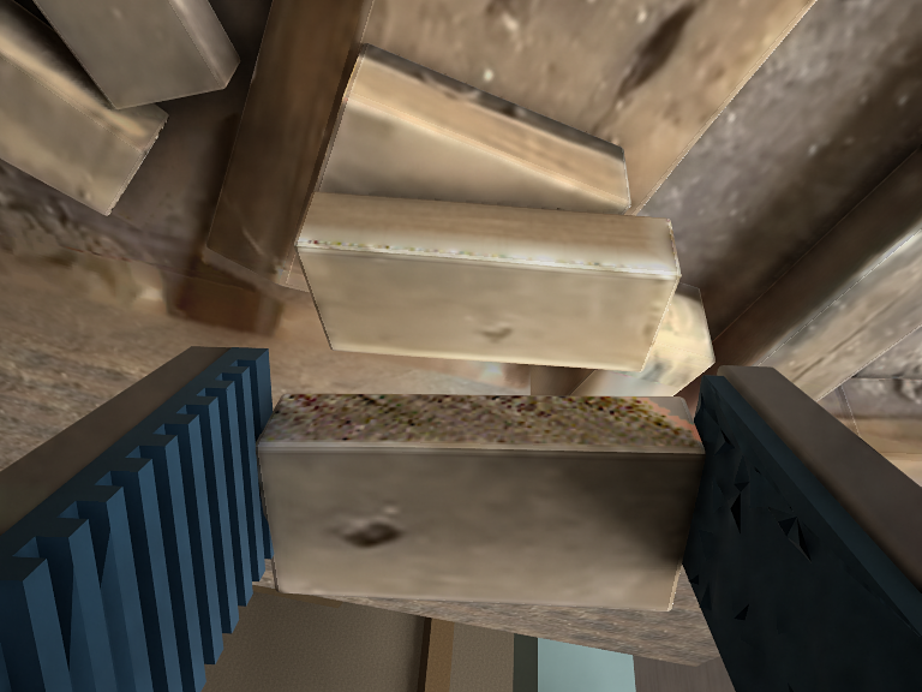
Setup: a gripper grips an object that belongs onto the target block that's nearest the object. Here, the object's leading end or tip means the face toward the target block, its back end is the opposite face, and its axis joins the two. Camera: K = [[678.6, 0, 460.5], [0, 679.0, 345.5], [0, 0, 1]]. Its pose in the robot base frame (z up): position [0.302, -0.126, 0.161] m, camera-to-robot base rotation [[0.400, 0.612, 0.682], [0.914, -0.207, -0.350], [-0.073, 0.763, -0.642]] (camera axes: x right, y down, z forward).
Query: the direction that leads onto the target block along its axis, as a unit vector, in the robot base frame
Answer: [0.00, 0.00, -1.00]
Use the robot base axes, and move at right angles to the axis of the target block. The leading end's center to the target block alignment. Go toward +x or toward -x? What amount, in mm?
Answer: 0.4 mm +x
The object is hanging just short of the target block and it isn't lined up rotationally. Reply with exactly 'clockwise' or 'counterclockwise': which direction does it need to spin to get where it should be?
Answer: clockwise
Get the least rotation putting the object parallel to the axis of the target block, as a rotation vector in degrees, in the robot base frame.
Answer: [7, 18, 0]
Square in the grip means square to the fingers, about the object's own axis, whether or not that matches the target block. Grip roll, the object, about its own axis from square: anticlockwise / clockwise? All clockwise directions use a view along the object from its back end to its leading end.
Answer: Anticlockwise
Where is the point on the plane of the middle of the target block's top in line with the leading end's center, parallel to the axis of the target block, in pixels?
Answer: (484, 312)
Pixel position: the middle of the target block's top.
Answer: (482, 315)
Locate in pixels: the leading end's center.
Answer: (473, 468)
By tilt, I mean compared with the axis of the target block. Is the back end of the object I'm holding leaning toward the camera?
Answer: Yes.
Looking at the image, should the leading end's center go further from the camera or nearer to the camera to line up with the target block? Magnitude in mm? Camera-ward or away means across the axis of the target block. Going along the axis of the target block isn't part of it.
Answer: 0.6 mm further
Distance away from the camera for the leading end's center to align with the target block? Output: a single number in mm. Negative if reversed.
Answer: 0.6
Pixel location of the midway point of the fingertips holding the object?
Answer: (473, 457)
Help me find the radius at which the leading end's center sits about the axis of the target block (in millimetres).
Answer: 0.6
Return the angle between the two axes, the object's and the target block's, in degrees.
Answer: 19
